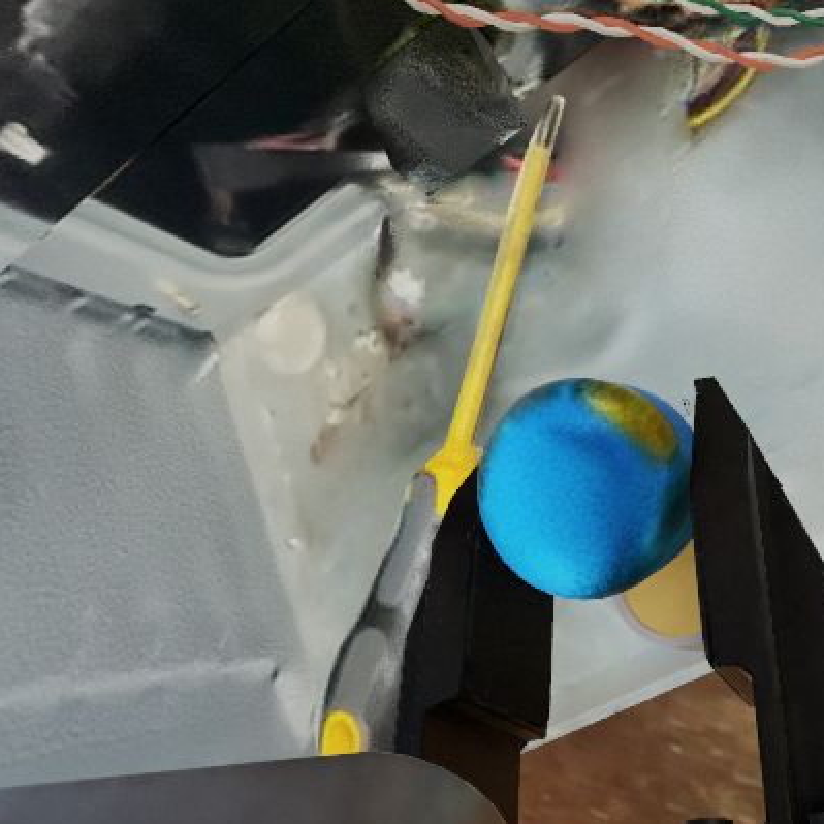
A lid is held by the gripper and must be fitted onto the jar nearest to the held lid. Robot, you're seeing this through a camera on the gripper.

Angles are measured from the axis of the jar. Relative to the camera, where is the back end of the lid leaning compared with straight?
Toward the camera
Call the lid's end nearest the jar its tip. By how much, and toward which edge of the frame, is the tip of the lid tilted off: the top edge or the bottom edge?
9° toward the top edge
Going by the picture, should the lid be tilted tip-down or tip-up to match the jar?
tip-down
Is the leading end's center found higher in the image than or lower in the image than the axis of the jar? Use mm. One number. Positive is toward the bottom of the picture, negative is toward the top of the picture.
-16
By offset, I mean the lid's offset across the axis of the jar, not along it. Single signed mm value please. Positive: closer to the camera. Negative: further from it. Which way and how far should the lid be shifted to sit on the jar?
4
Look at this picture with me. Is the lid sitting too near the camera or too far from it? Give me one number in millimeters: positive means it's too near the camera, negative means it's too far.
-4 mm
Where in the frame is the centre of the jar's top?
(672, 580)
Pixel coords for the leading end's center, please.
(610, 482)
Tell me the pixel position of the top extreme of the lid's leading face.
(618, 383)
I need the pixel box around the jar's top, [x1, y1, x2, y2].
[609, 513, 739, 647]
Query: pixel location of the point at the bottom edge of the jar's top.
(663, 646)
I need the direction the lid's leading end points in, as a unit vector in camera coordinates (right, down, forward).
[0.35, -0.07, 0.94]
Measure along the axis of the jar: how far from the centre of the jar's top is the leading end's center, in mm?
33 mm
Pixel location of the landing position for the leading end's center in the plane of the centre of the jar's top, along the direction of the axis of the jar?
(665, 499)
